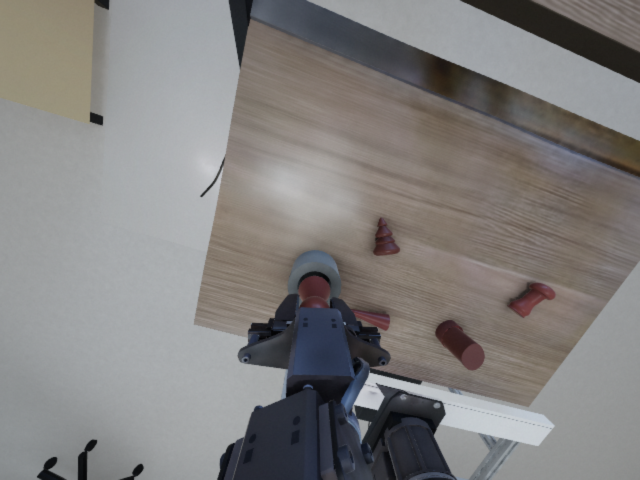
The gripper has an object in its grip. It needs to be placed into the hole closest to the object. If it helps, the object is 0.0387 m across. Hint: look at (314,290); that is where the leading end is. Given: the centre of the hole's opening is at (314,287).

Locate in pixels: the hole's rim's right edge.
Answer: (331,287)

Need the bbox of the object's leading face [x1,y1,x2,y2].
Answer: [298, 275, 329, 304]

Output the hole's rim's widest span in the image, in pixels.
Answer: 34

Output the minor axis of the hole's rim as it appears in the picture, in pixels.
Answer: 31

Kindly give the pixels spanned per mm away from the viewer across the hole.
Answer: 0.7

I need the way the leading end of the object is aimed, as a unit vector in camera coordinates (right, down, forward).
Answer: [-0.02, -0.16, 0.99]

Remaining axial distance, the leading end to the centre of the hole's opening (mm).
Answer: Hard to tell from this far: probably 0 to 25 mm. A closer look would help.

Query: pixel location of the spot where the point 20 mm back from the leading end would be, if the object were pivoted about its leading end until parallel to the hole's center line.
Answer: (314,299)

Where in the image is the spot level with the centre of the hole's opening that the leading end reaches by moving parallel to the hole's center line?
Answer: (314,287)

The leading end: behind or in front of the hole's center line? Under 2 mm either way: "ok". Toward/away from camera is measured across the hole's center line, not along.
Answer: ok
